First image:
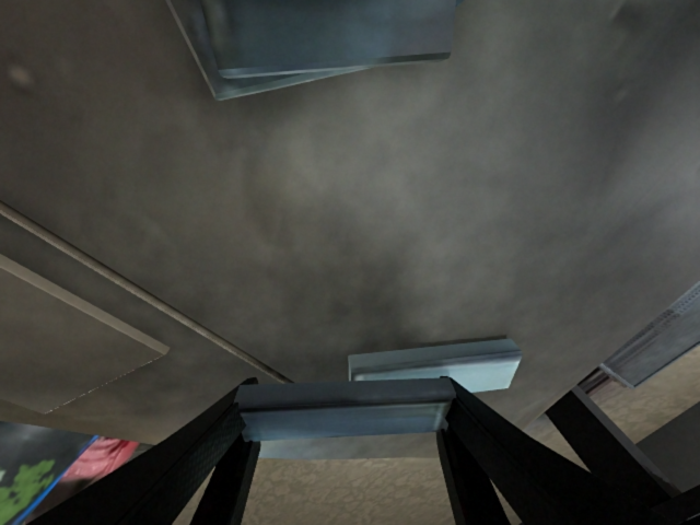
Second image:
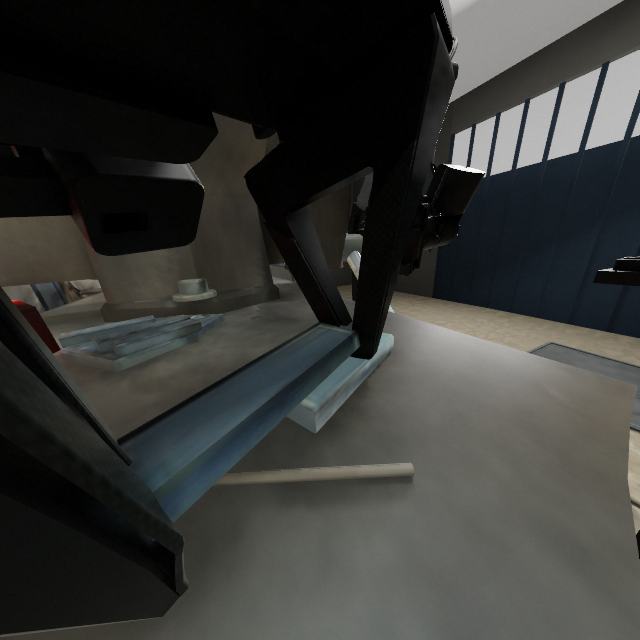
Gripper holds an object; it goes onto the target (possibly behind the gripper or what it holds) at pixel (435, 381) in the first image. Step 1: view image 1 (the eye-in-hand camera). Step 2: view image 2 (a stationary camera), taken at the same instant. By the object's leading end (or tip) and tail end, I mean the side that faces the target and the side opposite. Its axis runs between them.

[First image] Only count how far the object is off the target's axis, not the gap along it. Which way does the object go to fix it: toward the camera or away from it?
Away from the camera, 9.2 mm.
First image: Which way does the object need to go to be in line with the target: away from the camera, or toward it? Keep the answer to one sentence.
It needs to go away from the camera.
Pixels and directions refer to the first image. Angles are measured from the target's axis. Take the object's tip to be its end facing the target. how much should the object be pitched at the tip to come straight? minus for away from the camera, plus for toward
+2°
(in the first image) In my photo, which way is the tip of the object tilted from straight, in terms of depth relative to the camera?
Away from the camera
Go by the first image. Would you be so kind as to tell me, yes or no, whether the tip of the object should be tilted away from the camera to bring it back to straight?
No
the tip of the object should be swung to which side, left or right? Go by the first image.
left
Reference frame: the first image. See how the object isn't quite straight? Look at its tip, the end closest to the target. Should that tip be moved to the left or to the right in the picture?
Left
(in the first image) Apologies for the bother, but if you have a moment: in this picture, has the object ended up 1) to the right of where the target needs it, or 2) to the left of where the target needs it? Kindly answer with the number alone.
2
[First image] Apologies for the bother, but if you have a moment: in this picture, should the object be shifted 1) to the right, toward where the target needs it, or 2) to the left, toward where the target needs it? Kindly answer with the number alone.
1
